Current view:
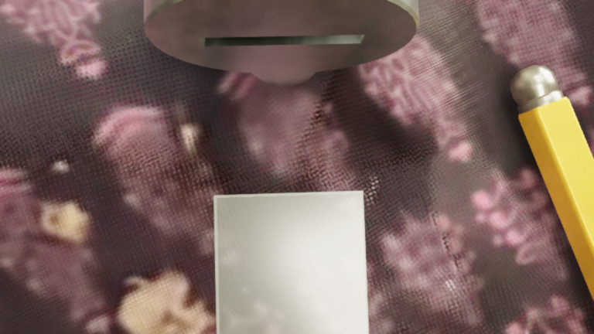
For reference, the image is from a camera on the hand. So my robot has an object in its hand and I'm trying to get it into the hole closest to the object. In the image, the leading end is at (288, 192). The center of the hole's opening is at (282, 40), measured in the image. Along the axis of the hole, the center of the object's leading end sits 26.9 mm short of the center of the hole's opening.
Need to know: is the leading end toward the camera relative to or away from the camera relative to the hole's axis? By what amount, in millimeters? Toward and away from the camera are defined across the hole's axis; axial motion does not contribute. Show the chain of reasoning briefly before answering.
Leading end at (288, 192), hole at (282, 40)
Gap along the axis ≈ 26.9 mm
Pushed straight in, it lands at (285, 46)
Its miss has a component of 6.3 px away from the camera
Scale that way ≈ 1.73 px/mm
Offset = 6.3 / 1.73 = 3.6 mm
So: Away, 3.6 mm
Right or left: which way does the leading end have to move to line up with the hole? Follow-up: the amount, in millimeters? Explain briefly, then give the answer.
Leading end at (288, 192), hole at (282, 40)
Gap along the axis ≈ 26.9 mm
Pushed straight in, it lands at (285, 46)
Its miss has a component of 2.6 px right
Scale that way ≈ 5.53 px/mm
Offset = 2.6 / 5.53 = 0.5 mm
So: Left, 0.5 mm
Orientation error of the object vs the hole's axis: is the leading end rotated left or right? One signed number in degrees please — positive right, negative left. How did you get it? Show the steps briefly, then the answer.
Leading end at (288, 192)
20 mm back along its center line: (291, 305)
If it were straight, that would be at (290, 305)
The difference has a component of 1.1 px right
At about 5.61 px/mm, that's 1.1 / 5.61 = 0.2 mm
Its rear end leans asin(0.2 / 20) = 1° that way, so its leading end points left
So: -1
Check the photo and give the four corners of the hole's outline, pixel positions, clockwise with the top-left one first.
(200, 37), (364, 34), (360, 43), (204, 46)
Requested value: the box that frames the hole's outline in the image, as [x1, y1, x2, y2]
[200, 34, 364, 46]
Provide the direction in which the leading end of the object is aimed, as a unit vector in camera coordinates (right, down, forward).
[-0.03, -1.00, 0.06]
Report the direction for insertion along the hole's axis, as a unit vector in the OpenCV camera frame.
[-0.02, -1.00, 0.07]
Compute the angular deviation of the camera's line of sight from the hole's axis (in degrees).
72 degrees
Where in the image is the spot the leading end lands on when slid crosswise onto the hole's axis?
(285, 192)
